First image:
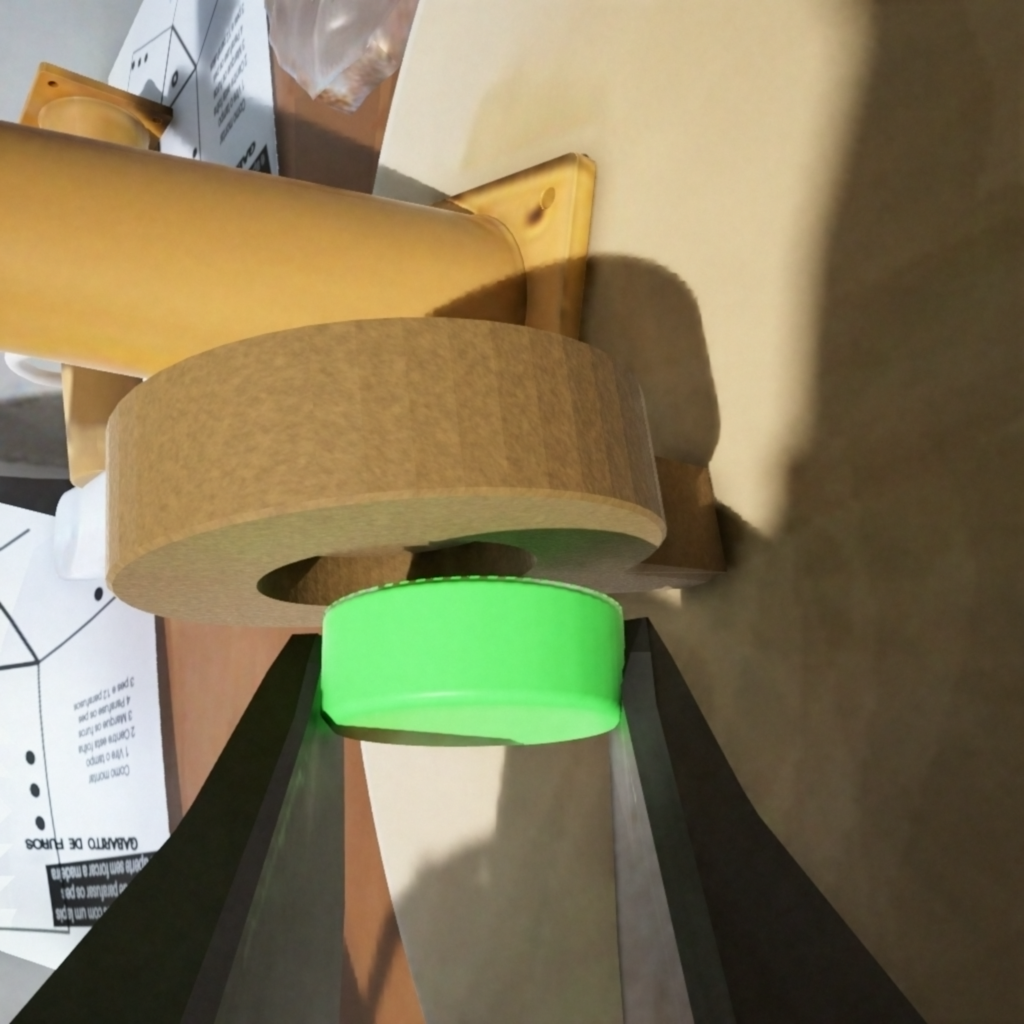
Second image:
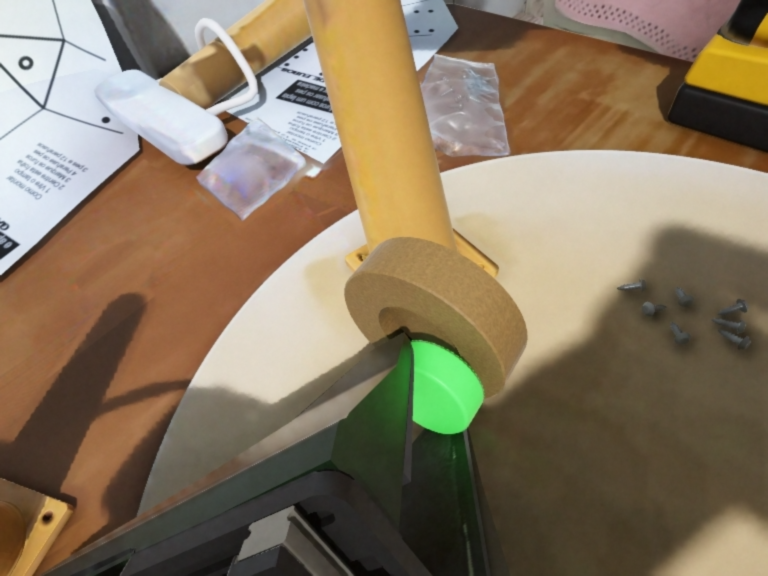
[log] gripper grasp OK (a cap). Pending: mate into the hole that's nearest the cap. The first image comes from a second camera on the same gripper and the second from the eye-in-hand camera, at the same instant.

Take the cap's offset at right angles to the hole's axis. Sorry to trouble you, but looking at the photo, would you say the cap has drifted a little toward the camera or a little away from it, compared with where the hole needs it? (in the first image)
toward
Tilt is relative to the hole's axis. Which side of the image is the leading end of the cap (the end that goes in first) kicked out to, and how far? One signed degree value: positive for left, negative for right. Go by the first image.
-6°
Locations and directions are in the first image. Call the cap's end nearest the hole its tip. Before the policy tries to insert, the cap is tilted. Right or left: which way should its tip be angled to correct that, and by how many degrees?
Left, 6 degrees
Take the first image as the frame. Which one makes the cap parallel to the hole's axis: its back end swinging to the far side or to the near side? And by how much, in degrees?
far side, 5 degrees
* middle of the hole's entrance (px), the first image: [399, 577]
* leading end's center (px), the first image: [474, 620]
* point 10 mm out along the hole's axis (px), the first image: [406, 657]
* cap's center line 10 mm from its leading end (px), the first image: [475, 711]
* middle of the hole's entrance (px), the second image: [418, 340]
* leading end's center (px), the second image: [439, 376]
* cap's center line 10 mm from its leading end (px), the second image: [424, 398]
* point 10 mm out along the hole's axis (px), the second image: [403, 361]
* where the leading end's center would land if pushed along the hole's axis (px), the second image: [451, 358]
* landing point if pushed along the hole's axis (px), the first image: [466, 550]
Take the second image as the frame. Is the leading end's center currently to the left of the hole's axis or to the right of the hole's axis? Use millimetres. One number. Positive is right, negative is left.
13.1
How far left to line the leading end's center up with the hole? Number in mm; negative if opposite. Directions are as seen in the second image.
13.1
